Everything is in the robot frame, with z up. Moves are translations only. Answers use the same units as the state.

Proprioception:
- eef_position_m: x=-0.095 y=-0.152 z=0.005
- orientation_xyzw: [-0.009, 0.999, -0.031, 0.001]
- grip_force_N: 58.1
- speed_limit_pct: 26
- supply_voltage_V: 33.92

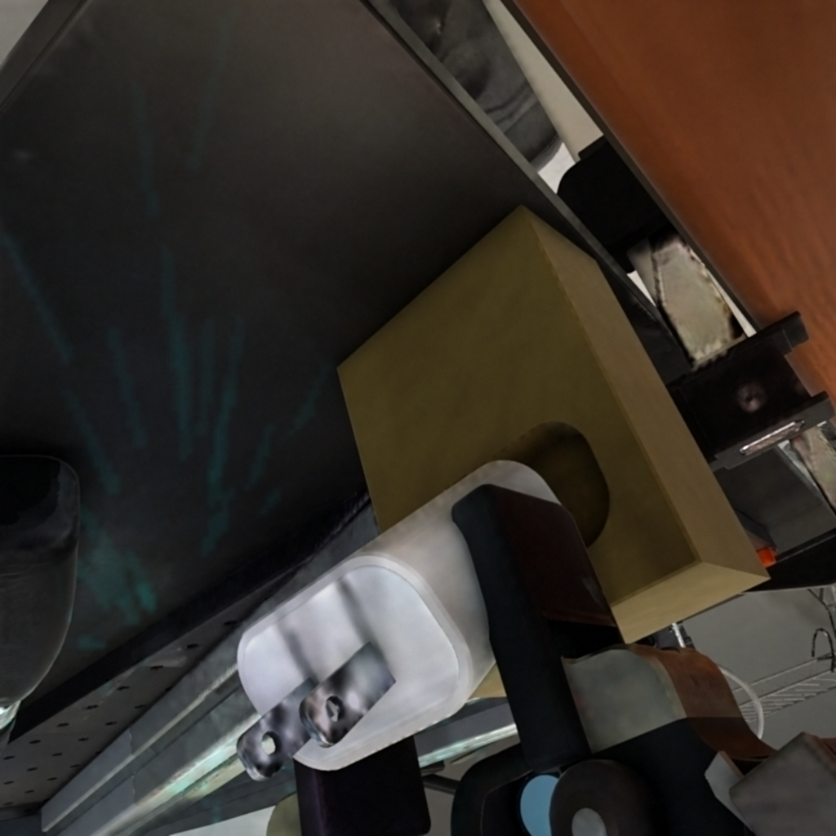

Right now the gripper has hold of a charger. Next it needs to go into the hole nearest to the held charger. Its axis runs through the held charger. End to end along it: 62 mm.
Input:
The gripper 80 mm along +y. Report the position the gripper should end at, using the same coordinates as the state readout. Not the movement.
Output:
x=-0.095 y=-0.072 z=0.005
